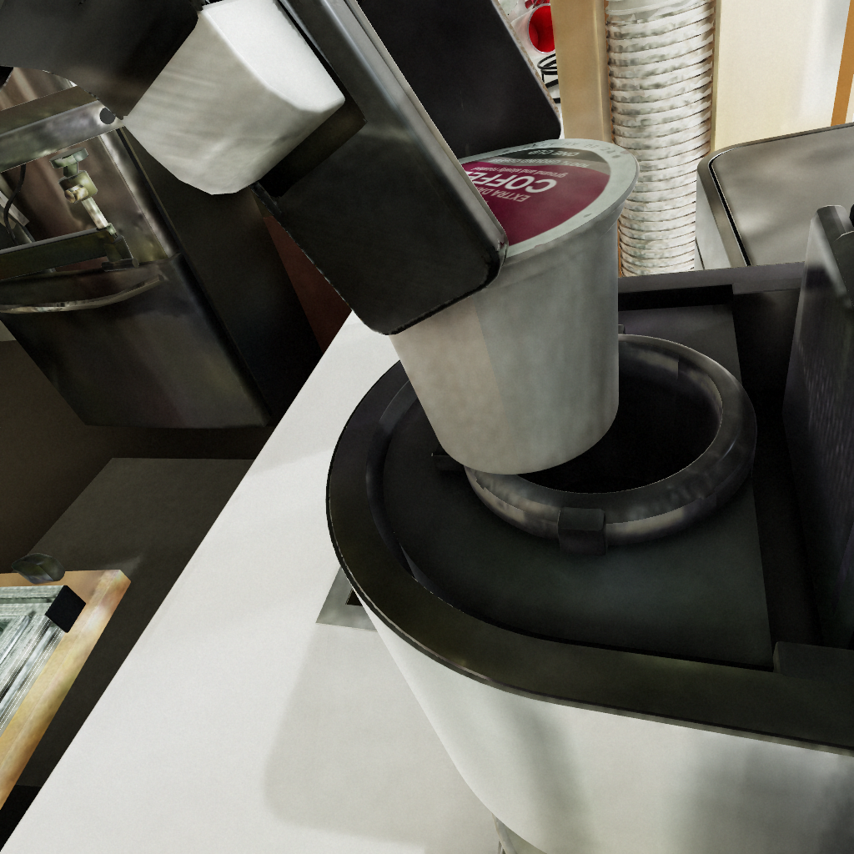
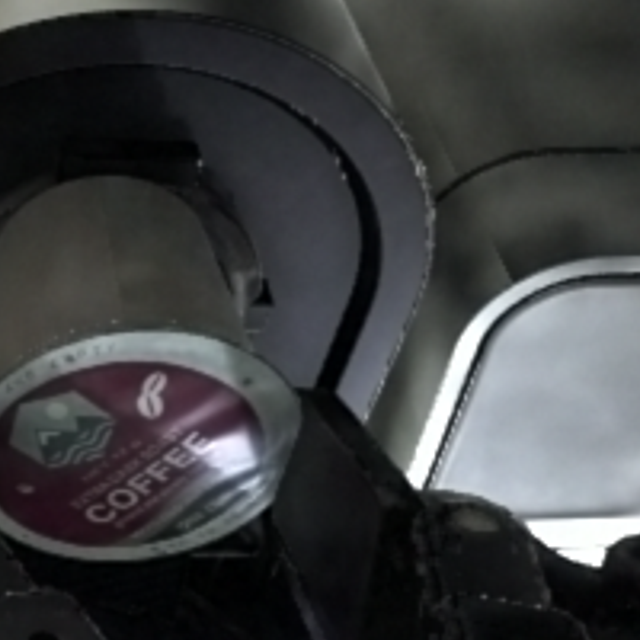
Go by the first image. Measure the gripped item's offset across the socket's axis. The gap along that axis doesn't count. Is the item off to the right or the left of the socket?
It's off to the left.
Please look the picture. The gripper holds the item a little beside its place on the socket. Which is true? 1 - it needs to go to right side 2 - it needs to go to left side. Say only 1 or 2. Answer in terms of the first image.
1
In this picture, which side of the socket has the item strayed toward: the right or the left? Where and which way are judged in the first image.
It has strayed toward the left.
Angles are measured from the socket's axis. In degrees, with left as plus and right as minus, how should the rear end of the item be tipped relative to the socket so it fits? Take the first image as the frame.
-2°
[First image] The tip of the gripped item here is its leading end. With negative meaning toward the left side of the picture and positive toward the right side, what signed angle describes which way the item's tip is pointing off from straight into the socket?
+2°
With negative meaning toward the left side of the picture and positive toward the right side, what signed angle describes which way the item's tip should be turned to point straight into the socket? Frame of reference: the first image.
-2°
